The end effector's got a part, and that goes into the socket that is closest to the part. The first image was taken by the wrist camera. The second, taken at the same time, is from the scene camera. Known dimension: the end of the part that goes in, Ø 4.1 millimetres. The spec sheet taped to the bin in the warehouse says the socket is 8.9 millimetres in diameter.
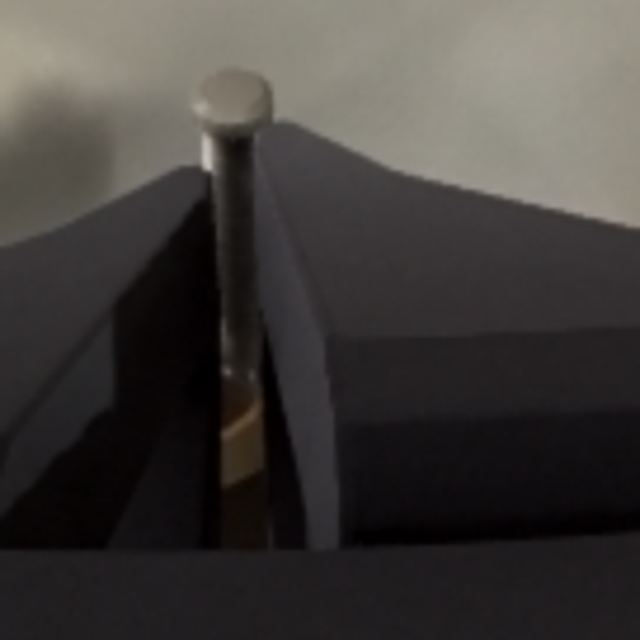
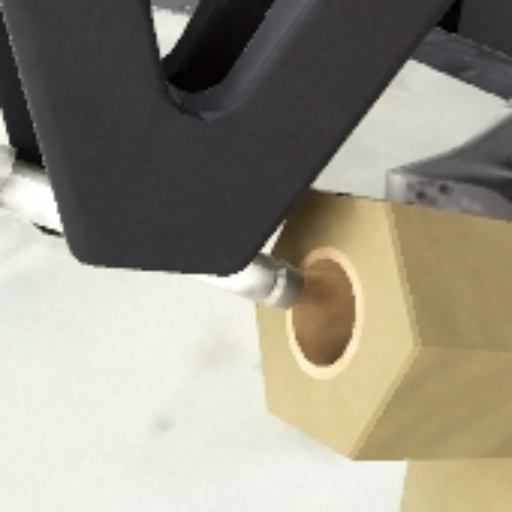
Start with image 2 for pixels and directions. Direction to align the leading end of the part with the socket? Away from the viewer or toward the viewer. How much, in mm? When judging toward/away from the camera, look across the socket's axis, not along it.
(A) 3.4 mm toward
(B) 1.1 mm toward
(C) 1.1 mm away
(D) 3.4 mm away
A

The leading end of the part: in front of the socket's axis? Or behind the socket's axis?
behind

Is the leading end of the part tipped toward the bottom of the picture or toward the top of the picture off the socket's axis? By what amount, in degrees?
down, 13°

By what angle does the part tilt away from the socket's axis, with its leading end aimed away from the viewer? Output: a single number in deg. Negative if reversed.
-9
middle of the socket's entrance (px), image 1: [203, 396]
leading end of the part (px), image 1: [247, 376]
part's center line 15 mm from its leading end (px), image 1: [239, 242]
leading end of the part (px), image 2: [293, 290]
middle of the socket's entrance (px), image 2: [322, 311]
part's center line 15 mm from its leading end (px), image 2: [142, 233]
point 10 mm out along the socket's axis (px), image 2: [223, 302]
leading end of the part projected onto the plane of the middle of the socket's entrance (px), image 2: [300, 290]
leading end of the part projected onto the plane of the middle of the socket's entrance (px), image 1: [250, 383]

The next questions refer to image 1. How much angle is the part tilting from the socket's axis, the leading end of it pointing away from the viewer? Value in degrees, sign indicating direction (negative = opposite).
11

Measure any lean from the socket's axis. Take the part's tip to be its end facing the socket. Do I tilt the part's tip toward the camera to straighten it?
Yes.
